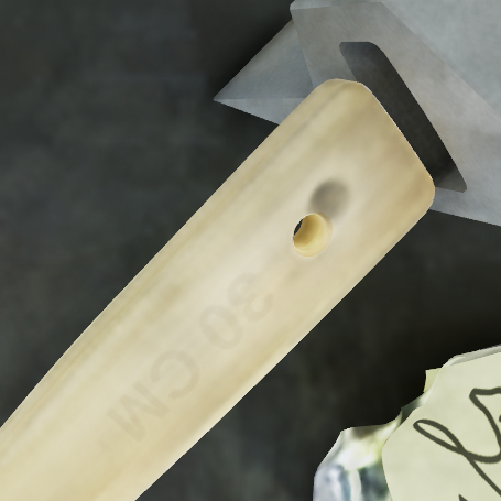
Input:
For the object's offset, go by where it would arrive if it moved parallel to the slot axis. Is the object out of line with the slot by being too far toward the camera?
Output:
Yes
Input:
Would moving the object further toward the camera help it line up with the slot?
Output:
No
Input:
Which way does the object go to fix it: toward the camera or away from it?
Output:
Away from the camera, 2 mm.
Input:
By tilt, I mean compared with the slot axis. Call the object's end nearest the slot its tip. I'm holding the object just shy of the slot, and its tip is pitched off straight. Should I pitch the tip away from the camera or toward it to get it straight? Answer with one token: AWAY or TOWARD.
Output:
AWAY
